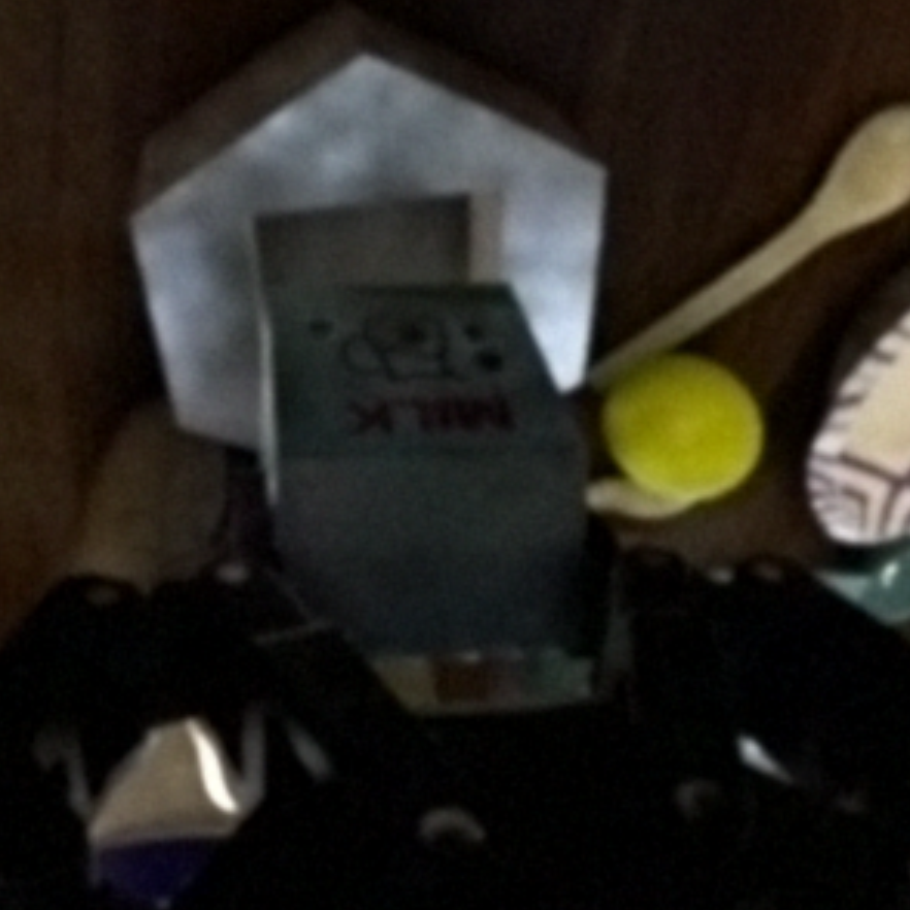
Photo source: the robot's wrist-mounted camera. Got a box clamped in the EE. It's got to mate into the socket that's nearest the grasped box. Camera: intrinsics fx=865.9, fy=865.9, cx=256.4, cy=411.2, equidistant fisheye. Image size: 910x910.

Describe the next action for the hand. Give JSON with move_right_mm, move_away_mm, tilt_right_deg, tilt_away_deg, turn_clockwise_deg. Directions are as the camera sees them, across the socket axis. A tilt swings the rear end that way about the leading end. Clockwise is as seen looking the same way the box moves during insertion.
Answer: {"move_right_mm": 4.0, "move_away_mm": -4.6, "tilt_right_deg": 0, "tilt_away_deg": 1, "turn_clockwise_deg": -7}

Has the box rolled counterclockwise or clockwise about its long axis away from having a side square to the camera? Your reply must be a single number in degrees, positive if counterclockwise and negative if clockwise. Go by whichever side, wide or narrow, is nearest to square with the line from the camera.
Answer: -15

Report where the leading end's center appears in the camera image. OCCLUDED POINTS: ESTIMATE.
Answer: [379, 374]

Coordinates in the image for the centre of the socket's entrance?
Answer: [380, 306]

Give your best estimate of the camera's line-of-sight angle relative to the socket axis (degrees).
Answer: 35

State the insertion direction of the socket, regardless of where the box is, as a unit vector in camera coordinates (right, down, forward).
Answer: [-0.03, -0.66, 0.75]

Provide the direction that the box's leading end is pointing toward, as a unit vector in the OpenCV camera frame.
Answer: [-0.03, -0.65, 0.76]

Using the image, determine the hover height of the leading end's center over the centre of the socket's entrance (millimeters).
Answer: 19

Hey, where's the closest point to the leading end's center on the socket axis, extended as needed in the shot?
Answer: [392, 354]

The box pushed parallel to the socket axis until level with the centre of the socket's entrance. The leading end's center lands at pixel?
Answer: [368, 326]
